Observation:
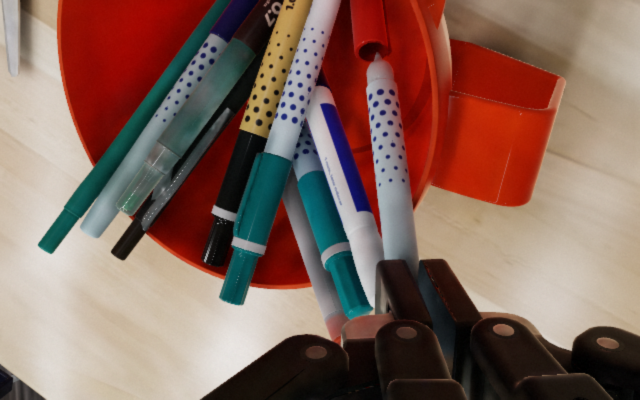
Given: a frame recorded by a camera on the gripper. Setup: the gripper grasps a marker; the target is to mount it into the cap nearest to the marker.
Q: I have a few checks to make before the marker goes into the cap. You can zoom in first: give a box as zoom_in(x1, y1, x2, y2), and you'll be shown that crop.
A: zoom_in(310, 10, 430, 130)
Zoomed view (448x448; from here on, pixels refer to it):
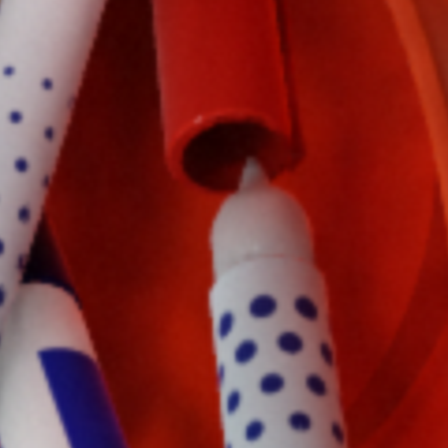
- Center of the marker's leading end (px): [252, 160]
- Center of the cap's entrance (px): [232, 156]
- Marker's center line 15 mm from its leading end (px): [267, 292]
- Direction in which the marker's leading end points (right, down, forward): [-0.05, -0.88, 0.48]
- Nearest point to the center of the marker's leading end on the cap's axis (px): [233, 164]
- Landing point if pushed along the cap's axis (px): [251, 152]
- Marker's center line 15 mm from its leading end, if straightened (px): [267, 293]
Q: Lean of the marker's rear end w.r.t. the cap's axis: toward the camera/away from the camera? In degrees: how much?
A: 0°
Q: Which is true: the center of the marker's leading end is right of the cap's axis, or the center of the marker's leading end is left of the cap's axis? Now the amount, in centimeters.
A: 0.17 cm right
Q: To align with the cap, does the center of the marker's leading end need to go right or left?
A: Left
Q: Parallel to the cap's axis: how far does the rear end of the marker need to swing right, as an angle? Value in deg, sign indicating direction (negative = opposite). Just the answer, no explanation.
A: 0
